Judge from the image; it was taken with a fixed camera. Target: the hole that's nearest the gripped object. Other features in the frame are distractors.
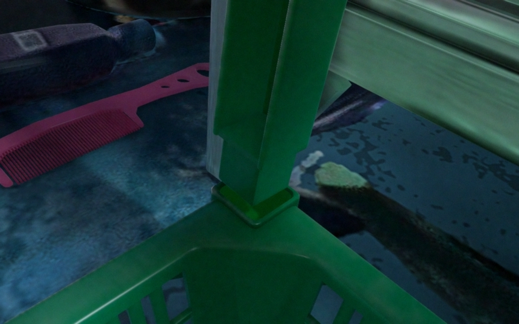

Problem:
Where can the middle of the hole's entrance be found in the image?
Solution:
(256, 191)

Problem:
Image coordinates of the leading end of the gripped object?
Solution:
(253, 183)

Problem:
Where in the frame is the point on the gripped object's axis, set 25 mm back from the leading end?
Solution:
(265, 118)

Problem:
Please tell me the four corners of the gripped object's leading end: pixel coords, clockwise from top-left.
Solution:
(216, 178), (254, 160), (289, 188), (252, 209)

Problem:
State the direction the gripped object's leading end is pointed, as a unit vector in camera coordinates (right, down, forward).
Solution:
[-0.15, 0.77, 0.61]

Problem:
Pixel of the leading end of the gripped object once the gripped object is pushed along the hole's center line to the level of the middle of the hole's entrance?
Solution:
(252, 186)

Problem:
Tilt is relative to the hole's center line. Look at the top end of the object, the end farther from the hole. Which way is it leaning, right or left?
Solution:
Right

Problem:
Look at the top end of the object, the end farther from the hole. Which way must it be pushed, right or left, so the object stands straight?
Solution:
Left

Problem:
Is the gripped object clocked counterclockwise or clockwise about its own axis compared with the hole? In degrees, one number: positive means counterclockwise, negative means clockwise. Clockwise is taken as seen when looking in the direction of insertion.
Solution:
-1

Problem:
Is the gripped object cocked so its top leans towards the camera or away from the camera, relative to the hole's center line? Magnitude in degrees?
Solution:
2 degrees away

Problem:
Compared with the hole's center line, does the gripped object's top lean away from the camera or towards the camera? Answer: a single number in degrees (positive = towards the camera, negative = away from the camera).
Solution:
-2

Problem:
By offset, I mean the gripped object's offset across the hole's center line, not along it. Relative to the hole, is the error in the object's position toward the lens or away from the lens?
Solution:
Away from the lens

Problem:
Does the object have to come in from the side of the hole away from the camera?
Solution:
Yes
